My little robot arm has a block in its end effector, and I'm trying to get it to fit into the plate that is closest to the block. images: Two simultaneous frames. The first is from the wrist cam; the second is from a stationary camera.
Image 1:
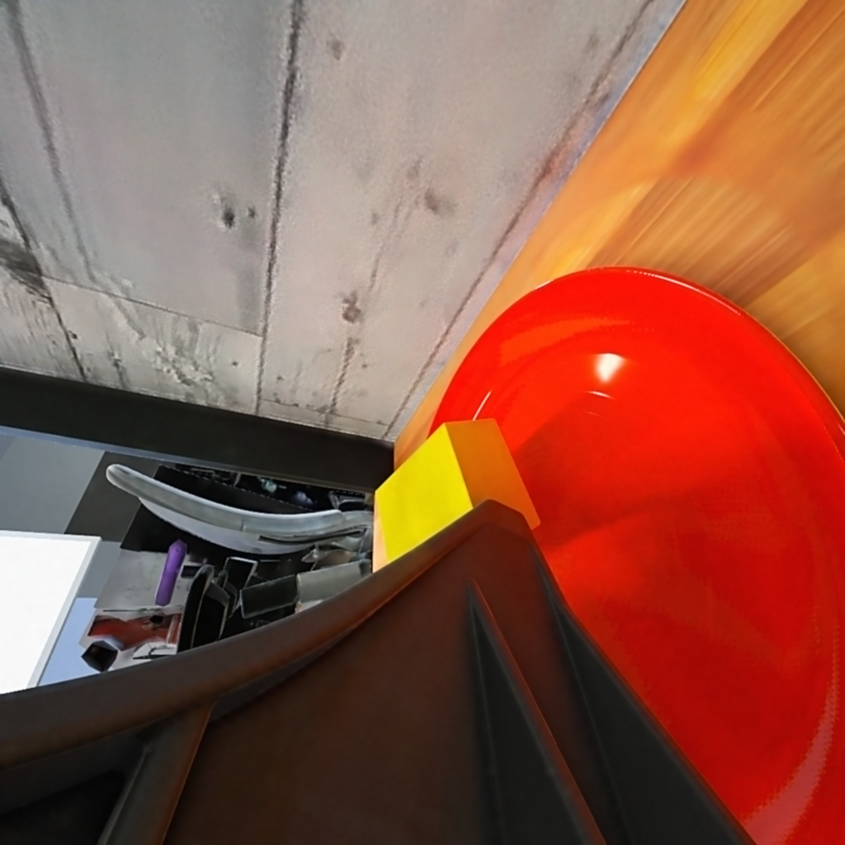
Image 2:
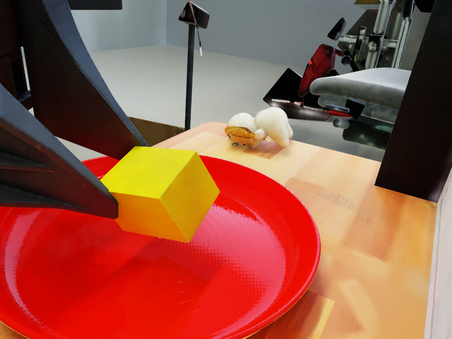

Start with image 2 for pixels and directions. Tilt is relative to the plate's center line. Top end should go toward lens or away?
away
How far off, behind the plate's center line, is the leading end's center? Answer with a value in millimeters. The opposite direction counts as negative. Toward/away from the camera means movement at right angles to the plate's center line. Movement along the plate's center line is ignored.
-12
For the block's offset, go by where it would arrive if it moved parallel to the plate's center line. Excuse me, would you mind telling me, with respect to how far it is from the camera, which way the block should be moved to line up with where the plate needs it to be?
Farther from the camera
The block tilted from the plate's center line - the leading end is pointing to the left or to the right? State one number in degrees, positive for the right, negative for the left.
14
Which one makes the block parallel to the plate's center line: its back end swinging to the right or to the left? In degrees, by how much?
right, 14°
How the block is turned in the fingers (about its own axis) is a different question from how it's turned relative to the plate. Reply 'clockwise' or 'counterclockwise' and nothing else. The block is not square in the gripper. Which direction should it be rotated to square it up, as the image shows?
counterclockwise
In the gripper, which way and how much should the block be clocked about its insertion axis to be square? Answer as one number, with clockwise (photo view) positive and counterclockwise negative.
-6°
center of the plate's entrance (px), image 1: [500, 543]
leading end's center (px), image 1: [474, 497]
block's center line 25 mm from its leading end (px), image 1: [416, 489]
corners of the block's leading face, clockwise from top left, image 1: [427, 478], [495, 418], [542, 524], [454, 578]
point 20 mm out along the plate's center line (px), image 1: [447, 539]
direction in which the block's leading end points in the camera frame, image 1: [0.79, 0.21, 0.57]
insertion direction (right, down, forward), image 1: [0.92, 0.18, 0.34]
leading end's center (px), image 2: [172, 210]
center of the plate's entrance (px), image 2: [158, 215]
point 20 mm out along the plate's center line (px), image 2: [158, 184]
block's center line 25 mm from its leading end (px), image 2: [161, 172]
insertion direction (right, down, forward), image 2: [-0.07, 0.90, 0.43]
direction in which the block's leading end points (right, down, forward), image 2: [0.15, 0.82, 0.56]
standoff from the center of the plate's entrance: 11 mm
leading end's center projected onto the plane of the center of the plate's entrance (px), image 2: [172, 226]
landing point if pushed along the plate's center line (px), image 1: [501, 501]
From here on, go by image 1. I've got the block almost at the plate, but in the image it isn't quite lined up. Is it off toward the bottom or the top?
top
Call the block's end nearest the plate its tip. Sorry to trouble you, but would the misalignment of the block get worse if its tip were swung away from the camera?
Yes
